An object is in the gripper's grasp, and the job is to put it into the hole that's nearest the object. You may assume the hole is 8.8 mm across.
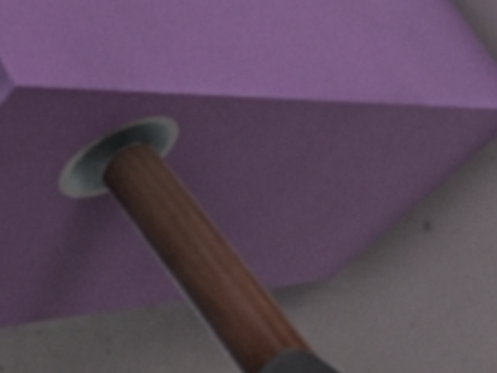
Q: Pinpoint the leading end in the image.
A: [122, 158]

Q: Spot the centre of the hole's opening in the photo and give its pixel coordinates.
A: [119, 157]

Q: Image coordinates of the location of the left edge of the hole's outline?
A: [69, 186]

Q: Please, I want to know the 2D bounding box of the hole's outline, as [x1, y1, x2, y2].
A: [67, 122, 170, 191]

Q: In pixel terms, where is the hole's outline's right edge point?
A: [169, 129]

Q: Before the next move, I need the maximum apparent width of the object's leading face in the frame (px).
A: 63

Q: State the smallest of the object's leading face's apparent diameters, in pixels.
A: 23

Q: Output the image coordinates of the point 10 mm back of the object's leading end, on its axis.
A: [198, 257]

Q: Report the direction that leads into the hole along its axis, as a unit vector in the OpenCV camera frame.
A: [-0.49, -0.79, 0.37]

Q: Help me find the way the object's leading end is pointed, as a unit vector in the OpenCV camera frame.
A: [-0.60, -0.74, 0.32]

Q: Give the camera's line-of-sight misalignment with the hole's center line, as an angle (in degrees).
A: 66

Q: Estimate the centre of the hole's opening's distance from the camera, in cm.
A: 10.4 cm

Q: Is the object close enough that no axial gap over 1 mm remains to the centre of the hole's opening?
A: yes

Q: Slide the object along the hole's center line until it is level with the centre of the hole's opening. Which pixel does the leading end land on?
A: [119, 153]

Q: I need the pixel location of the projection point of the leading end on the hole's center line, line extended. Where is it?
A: [122, 163]

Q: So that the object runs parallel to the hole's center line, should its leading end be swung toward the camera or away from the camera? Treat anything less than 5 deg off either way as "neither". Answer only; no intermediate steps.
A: neither

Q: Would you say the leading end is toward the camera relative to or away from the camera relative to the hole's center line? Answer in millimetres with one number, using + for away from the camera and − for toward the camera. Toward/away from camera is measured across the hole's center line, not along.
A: -1

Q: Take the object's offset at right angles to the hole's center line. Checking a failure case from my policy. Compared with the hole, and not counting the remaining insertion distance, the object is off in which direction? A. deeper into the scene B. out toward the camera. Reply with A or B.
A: B

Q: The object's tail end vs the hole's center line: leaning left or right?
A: right

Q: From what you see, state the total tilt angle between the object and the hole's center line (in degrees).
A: 7
